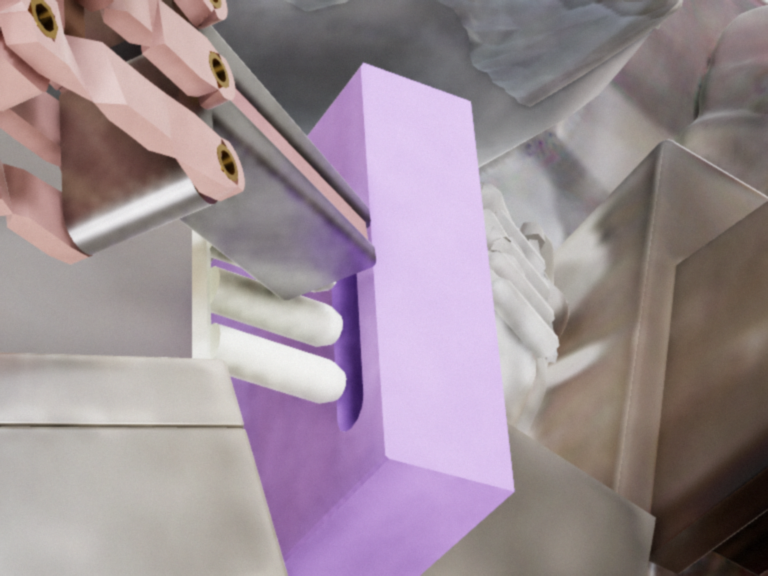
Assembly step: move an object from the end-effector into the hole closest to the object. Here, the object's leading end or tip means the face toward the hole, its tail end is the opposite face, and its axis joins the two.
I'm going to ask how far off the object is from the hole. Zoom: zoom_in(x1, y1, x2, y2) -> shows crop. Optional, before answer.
zoom_in(30, 110, 440, 520)
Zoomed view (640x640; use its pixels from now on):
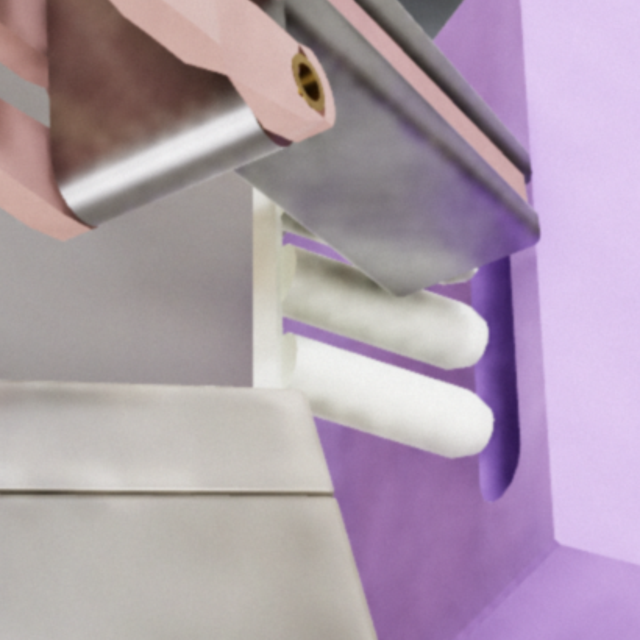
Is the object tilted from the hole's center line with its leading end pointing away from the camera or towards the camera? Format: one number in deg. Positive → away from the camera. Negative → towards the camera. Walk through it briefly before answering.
Leading end at x=472, y=300
30 mm back along its center line: x=263, y=229
If it were straight, that would be at x=255, y=235
The difference has a component of 5.9 px towards the camera
At about 2.7 px/mm, that's 5.9 / 2.7 = 2.2 mm
Its tail end leans asin(2.2 / 30) = 4° that way, so its leading end points away from the camera
Final answer: 4
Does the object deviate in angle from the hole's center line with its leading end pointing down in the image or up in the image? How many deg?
2° down
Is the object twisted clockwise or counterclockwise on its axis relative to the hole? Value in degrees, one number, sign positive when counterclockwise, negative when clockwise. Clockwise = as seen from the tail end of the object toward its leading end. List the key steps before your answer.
Across its leading end, its midline runs from x=464, y=156 to x=481, y=455
Matched to the hole, that would run from x=463, y=158 to x=483, y=454
So it's rolled about 1° clockwise
Final answer: -1
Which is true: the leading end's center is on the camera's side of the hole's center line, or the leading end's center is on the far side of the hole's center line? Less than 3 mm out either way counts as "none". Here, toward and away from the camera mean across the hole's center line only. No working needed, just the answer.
none
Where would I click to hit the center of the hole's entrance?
x=493, y=333
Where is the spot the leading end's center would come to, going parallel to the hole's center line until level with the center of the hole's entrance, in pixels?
x=497, y=308
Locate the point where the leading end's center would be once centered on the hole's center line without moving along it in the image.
x=468, y=325
